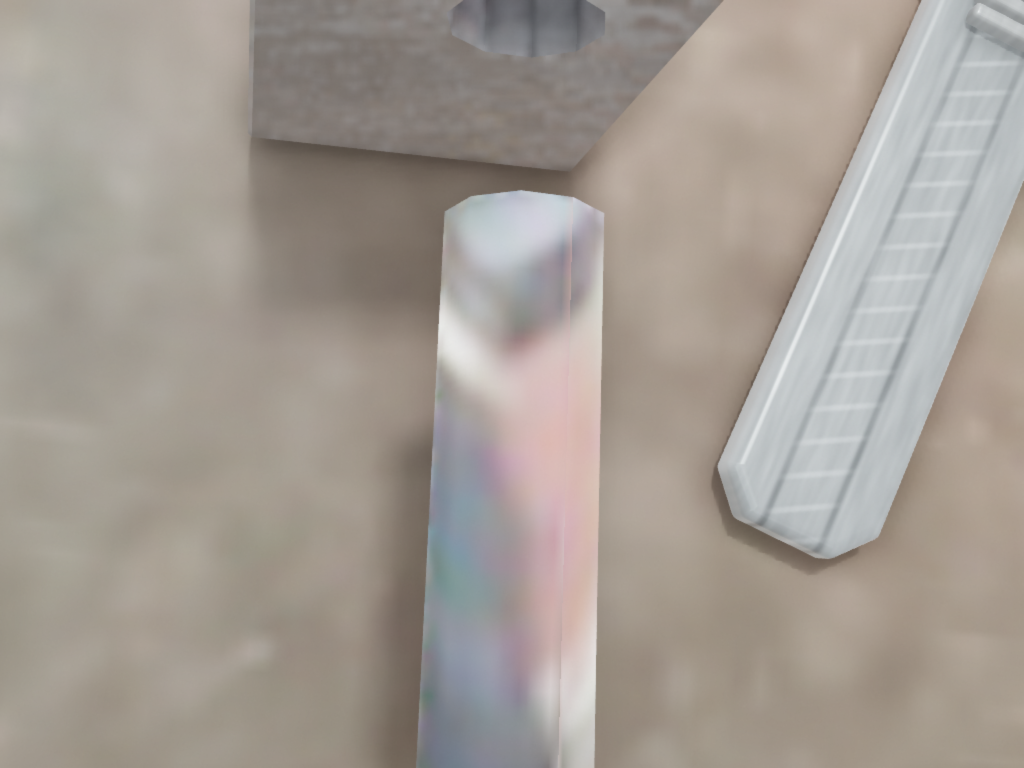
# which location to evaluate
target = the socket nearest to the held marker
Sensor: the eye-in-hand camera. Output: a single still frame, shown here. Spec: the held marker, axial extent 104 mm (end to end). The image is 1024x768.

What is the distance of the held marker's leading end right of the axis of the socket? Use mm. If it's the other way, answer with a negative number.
0.5
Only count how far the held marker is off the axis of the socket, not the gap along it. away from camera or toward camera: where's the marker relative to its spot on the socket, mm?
toward camera, 3.3 mm
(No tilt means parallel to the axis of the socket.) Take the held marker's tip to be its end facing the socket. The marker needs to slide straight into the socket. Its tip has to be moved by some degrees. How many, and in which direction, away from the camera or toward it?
5 degrees, toward the camera.
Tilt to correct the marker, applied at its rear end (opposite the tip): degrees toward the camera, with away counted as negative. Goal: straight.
-5°
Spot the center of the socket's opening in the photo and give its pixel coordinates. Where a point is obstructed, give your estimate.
[526, 23]
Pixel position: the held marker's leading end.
[525, 221]
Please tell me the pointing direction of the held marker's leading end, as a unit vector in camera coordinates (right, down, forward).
[0.04, -0.97, 0.23]
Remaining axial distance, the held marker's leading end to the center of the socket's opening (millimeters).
19.9 mm
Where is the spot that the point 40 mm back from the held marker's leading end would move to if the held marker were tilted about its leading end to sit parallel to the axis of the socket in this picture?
[509, 687]
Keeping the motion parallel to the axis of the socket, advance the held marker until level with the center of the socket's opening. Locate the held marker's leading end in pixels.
[532, 7]
